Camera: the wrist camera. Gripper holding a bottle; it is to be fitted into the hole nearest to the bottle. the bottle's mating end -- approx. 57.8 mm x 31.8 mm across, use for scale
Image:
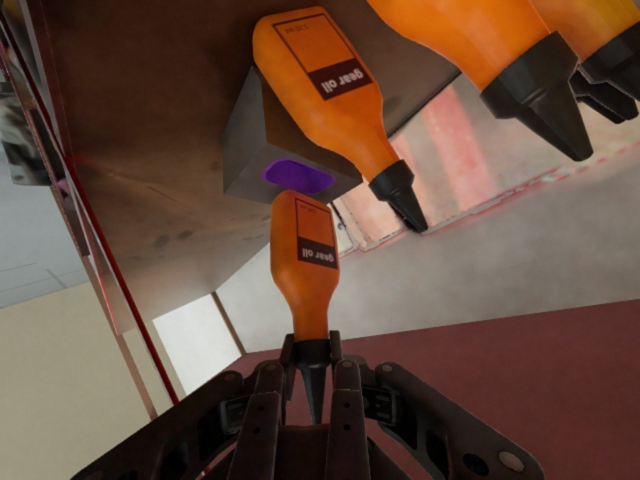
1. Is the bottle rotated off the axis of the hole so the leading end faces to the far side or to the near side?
Far side
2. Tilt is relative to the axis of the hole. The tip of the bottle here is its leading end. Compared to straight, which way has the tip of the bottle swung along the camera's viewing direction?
Away from the camera
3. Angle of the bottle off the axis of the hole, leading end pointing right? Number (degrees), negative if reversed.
3
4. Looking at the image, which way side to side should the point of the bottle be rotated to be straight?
Left
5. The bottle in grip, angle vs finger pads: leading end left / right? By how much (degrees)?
Left, 3°
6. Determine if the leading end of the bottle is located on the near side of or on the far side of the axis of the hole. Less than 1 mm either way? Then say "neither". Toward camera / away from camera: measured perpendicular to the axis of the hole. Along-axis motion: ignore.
Far side
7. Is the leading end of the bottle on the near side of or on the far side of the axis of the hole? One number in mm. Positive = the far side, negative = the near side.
24.4
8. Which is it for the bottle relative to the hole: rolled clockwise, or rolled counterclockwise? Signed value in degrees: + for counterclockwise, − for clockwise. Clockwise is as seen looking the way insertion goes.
2
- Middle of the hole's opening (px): [300, 179]
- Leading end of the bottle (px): [302, 205]
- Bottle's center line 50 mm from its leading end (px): [305, 253]
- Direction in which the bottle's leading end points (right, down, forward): [-0.09, -0.86, 0.50]
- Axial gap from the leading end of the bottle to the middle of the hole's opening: 13.2 mm
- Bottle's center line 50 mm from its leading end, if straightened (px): [309, 258]
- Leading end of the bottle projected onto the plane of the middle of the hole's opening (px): [301, 193]
